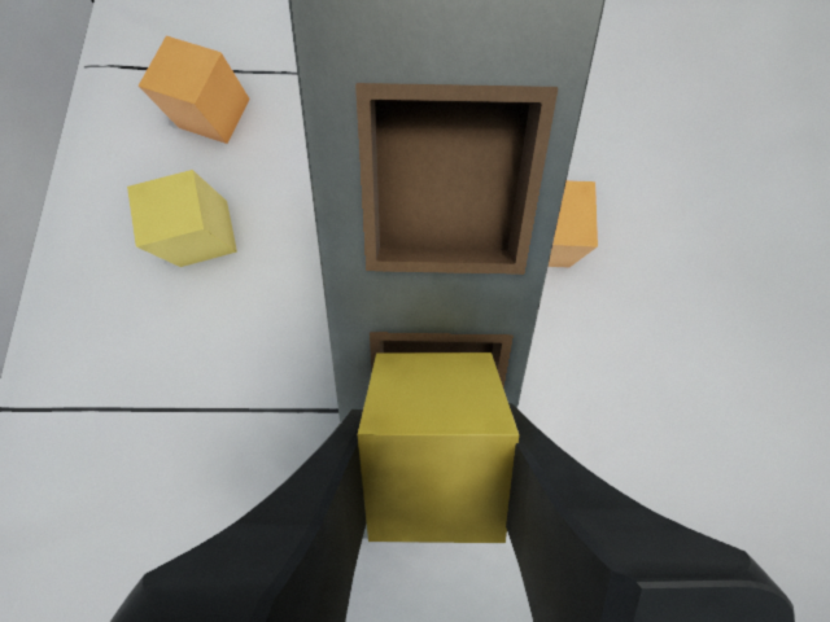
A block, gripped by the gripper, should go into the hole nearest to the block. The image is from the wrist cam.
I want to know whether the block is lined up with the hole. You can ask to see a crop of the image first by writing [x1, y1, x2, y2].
[280, 280, 600, 600]
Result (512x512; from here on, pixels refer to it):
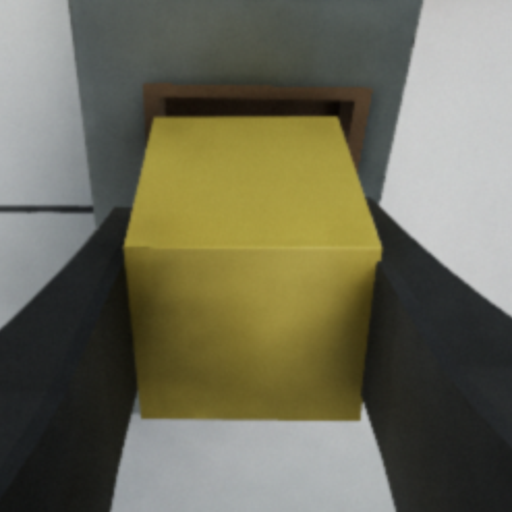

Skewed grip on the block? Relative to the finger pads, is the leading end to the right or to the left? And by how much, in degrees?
0 degrees

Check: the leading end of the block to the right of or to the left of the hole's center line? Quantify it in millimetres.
left, 1.9 mm

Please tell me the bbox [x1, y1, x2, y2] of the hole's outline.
[158, 96, 355, 239]

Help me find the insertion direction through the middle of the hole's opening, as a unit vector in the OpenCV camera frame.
[0.01, -0.50, 0.87]

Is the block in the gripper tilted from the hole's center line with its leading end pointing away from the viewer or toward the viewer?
away

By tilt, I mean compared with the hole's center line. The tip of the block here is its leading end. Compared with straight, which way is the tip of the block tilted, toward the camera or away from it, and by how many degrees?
Away from the camera, 6°

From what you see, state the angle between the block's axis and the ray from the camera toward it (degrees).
37 degrees

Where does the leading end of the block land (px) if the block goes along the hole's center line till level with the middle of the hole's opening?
(243, 167)

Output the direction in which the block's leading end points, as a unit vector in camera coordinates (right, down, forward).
[0.02, -0.40, 0.92]

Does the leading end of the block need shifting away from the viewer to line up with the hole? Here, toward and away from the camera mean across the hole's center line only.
yes

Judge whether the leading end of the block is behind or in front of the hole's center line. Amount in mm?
in front, 2.2 mm

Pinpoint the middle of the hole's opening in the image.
(252, 173)

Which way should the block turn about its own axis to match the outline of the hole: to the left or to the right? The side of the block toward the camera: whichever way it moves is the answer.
right

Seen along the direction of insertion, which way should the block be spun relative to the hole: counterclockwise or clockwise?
It should be spun clockwise.

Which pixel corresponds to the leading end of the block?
(244, 192)
